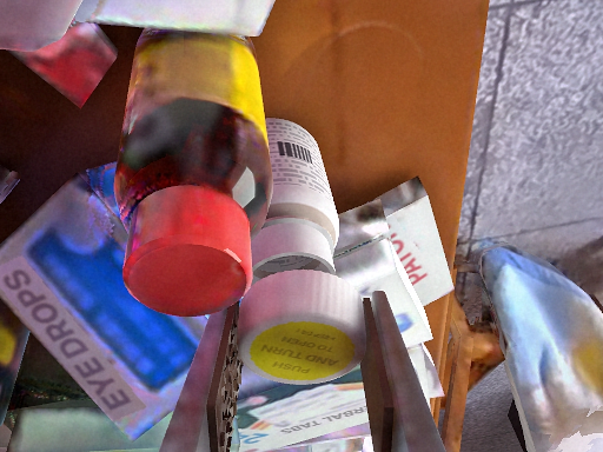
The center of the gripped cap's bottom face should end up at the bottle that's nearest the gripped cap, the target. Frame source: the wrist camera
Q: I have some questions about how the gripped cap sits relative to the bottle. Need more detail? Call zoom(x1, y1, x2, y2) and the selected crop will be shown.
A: zoom(150, 150, 380, 380)
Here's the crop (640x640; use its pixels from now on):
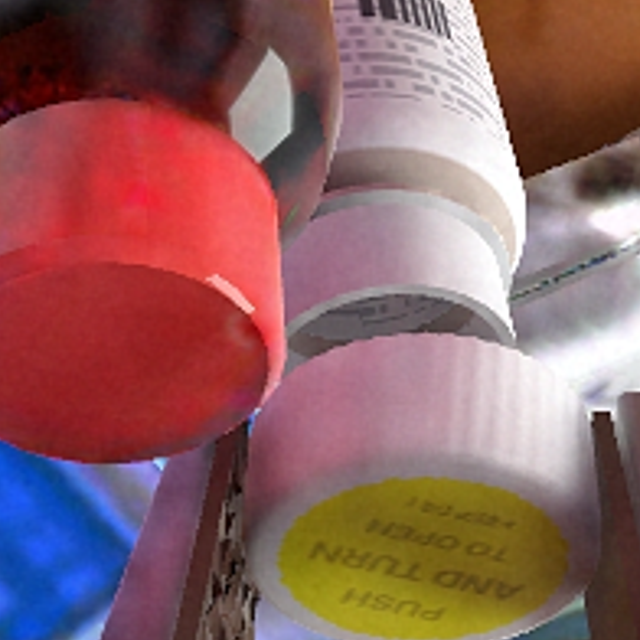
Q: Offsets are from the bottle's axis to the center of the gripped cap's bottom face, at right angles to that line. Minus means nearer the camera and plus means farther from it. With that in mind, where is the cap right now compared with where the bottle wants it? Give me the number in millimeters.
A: -2.2 mm
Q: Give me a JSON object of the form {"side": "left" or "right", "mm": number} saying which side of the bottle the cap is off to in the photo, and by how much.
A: {"side": "right", "mm": 2.4}
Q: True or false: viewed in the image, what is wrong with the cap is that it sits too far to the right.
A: True
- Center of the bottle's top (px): (387, 377)
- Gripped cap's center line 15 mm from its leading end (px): (423, 564)
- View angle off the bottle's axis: 50.3°
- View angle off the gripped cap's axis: 52.7°
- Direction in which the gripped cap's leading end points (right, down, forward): [-0.01, -0.69, 0.72]
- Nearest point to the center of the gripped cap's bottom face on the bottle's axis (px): (401, 462)
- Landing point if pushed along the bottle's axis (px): (406, 361)
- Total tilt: 7.3°
